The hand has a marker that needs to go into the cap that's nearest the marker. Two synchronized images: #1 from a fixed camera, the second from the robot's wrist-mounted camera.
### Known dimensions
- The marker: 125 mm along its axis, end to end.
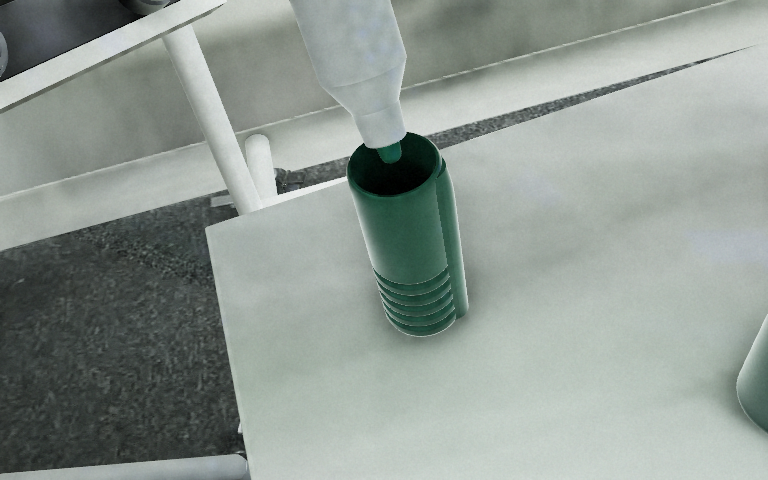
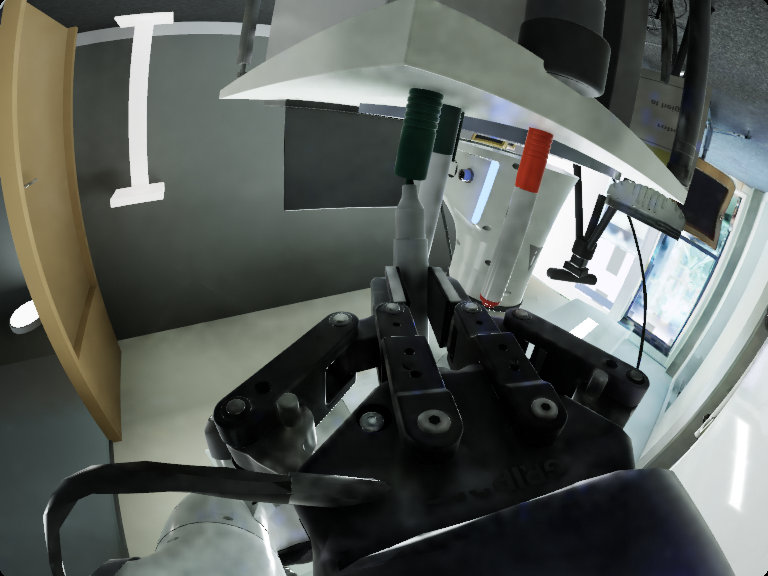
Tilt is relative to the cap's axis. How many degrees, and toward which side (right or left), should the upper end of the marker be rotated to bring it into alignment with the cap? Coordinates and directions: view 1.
7° to the right

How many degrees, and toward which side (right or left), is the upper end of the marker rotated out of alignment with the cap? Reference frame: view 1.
7° to the left

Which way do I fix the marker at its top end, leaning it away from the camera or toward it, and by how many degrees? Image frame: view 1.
Toward the camera, 23°

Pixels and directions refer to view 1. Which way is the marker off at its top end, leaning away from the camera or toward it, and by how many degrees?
Away from the camera, 23°
